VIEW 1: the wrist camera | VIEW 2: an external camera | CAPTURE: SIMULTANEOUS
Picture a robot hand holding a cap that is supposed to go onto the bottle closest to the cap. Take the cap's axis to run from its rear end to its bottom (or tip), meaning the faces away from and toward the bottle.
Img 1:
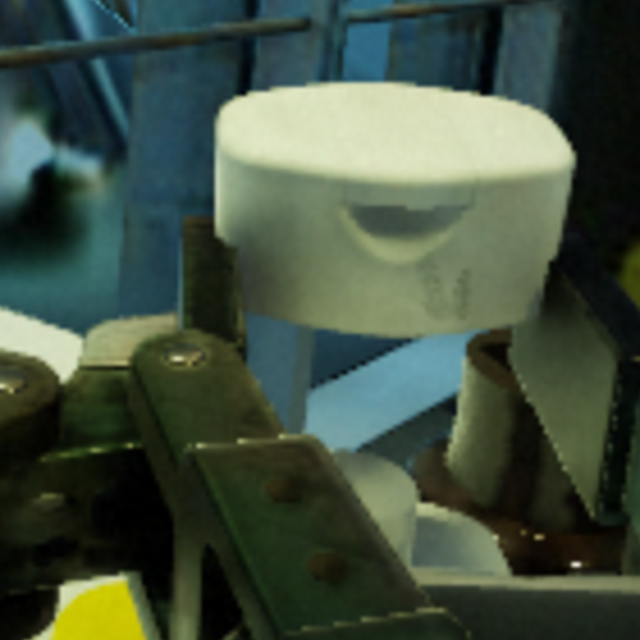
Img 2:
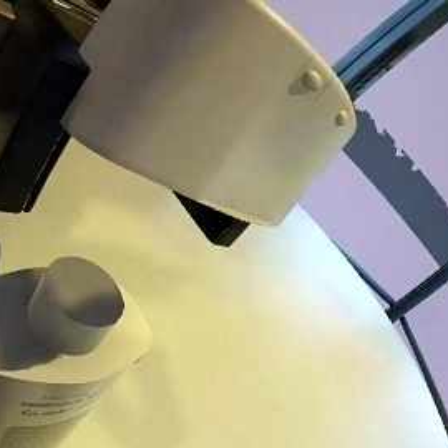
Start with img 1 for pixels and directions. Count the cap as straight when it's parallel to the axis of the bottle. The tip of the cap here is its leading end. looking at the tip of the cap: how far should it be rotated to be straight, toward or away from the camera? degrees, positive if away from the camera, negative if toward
-11°

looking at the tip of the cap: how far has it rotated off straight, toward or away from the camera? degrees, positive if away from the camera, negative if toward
+11°
